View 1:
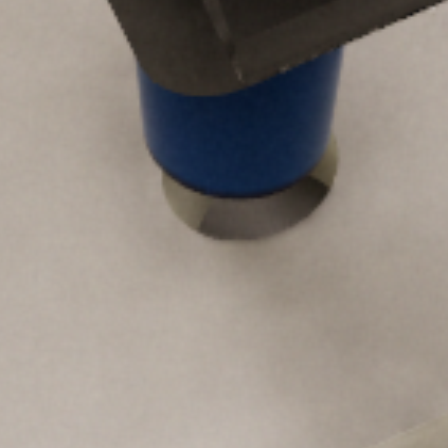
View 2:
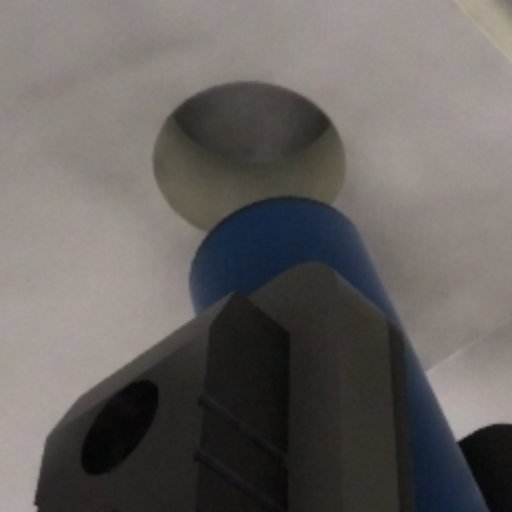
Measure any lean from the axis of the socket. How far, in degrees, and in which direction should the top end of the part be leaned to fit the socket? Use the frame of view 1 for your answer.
13° to the left
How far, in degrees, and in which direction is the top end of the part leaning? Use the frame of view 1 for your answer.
13° to the right
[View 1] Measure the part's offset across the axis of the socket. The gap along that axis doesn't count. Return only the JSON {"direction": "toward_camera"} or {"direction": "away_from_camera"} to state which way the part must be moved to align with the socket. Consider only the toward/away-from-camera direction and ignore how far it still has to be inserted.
{"direction": "away_from_camera"}
